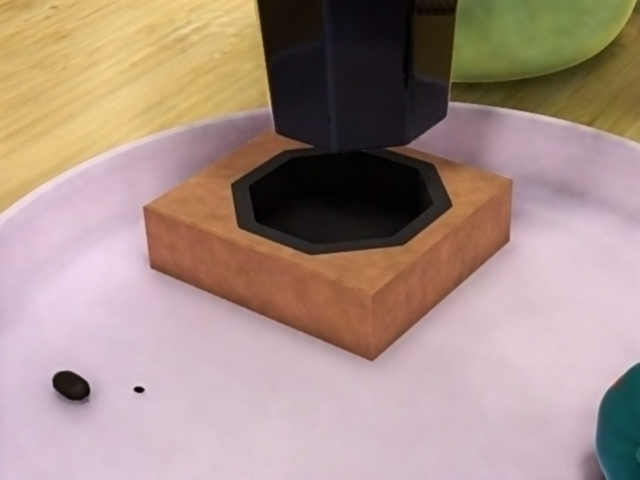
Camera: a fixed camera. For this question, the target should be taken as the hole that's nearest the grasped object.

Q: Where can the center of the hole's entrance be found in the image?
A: (339, 194)
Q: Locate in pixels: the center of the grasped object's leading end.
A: (356, 110)
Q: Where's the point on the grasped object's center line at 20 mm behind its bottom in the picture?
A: (354, 48)
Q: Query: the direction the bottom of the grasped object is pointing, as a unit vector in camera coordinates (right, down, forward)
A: [0.04, 0.84, 0.54]
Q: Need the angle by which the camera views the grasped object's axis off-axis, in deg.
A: 63
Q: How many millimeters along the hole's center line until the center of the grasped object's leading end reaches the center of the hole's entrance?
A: 26.4 mm
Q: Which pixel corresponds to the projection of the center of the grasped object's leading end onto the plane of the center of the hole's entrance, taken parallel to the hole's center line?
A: (357, 188)
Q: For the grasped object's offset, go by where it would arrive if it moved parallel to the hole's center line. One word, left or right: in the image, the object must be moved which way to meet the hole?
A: left
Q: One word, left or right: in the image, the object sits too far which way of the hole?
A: right
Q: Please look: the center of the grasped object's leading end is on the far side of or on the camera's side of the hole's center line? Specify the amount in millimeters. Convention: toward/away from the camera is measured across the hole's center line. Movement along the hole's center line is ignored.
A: 3.7 mm to the far side
